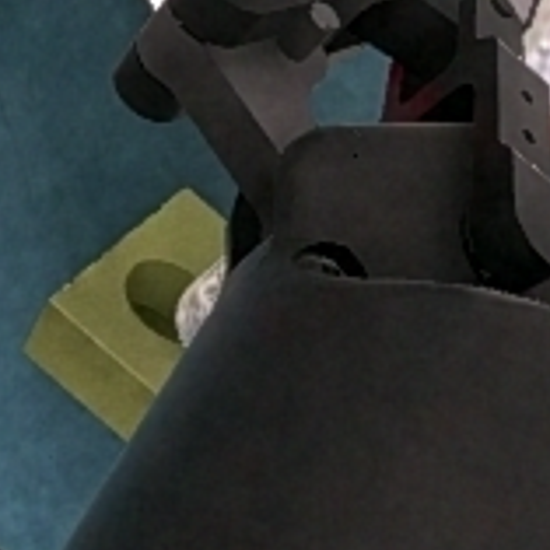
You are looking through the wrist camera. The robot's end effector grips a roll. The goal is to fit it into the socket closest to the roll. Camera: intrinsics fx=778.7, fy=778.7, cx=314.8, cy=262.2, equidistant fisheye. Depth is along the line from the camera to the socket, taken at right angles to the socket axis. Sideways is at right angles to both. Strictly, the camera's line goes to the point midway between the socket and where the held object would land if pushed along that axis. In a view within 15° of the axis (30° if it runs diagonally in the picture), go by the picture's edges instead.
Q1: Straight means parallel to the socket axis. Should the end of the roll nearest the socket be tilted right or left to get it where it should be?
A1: right
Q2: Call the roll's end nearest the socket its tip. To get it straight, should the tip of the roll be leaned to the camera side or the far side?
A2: Lean it 11.6° to the camera side.
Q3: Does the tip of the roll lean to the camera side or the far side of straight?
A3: It leans to the far side, by 11.6°.
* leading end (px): (218, 327)
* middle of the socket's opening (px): (171, 300)
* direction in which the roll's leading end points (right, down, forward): [-0.58, 0.41, 0.71]
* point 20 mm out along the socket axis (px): (196, 266)
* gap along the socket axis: 6.4 mm
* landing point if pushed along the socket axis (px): (210, 337)
